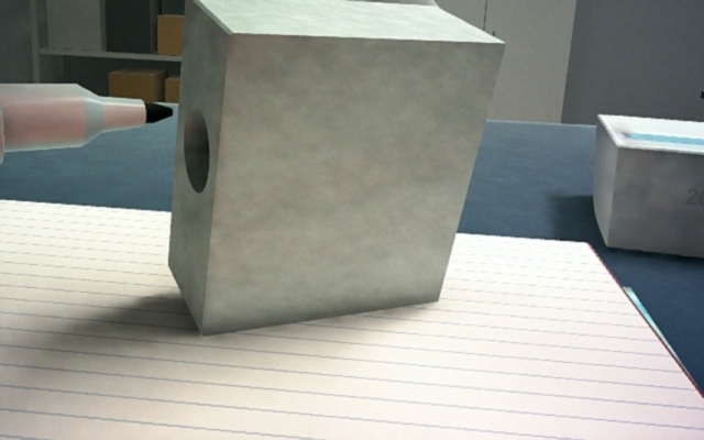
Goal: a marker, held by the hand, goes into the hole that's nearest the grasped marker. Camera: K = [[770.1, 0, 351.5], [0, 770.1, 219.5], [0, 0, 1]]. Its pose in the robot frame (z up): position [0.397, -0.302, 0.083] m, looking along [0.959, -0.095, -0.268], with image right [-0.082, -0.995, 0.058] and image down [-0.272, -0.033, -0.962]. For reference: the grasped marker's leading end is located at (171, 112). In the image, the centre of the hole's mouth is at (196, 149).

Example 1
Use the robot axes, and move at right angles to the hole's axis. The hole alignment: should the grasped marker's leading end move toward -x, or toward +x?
+x
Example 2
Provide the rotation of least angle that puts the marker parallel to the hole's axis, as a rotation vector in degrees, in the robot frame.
[1, 0, -4]
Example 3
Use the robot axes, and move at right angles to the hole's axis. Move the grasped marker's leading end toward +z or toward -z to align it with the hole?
-z
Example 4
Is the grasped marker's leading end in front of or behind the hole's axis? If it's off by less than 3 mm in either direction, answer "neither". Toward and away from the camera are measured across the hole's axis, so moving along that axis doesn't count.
In front
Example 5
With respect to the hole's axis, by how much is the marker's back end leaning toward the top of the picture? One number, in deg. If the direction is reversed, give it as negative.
-1.5
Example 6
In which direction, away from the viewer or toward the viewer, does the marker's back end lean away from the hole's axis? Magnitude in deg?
4.0° toward
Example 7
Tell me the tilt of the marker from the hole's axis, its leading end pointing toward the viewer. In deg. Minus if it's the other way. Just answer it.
-4.0
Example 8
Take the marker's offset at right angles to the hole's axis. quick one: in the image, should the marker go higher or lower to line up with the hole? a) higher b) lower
b
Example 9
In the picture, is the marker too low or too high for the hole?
It's too high in the picture.
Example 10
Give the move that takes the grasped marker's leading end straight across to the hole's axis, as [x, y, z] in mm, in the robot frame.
[4.1, 1.7, -8.6]
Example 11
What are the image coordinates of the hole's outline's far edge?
(183, 148)
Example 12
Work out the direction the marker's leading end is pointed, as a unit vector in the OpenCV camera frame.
[0.85, -0.11, 0.52]
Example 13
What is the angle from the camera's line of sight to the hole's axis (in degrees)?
73.6
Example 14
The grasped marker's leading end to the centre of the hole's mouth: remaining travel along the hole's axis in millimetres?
6.3 mm
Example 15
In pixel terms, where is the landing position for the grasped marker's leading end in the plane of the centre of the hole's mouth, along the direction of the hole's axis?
(202, 111)
